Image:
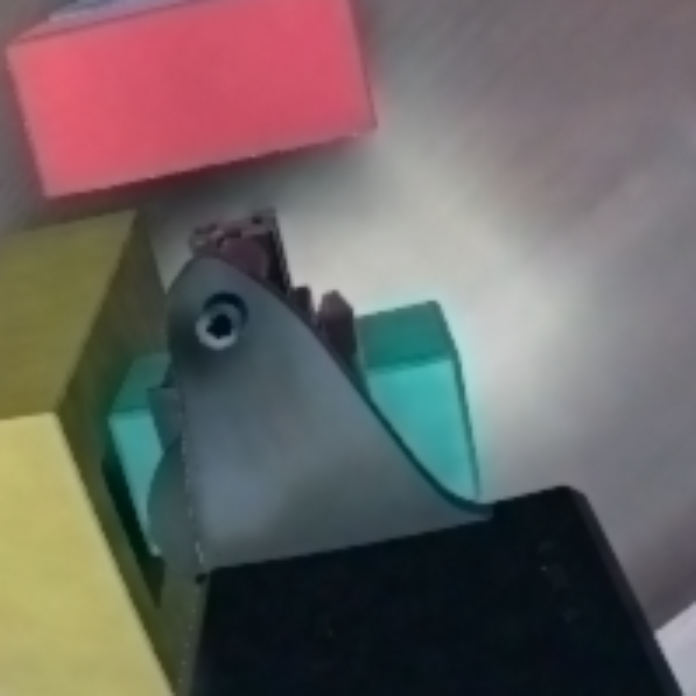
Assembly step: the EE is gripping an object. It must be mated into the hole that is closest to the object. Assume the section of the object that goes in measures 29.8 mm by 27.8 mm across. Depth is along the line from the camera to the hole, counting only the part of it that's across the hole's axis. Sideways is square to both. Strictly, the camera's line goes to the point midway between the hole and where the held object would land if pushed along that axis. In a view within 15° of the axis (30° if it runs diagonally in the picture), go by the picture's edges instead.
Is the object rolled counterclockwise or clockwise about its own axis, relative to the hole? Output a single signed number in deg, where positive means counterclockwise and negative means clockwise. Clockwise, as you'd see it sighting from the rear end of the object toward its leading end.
-6
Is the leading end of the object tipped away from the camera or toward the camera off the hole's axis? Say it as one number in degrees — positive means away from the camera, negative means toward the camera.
0
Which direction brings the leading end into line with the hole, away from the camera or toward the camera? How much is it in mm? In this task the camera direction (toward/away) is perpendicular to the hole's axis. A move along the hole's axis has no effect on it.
Can't tell exactly from this view: probably between 2.0 mm toward and 9.0 mm away. I'd look again from closer, or from another side.
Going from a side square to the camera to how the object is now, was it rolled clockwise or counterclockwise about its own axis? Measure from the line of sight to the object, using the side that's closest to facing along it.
counterclockwise
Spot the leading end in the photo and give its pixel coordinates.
[140, 453]
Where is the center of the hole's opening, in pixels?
[141, 492]
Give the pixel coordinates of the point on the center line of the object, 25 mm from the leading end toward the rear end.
[272, 432]
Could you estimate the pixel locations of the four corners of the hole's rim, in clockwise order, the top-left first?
[127, 375], [174, 511], [158, 613], [99, 468]
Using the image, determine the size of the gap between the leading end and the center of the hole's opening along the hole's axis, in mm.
1.0 mm
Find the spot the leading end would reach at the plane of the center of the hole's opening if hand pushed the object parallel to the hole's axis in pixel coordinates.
[135, 454]
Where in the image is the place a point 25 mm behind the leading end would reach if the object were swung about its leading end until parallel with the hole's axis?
[271, 430]
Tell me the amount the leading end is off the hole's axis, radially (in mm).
7.3 mm
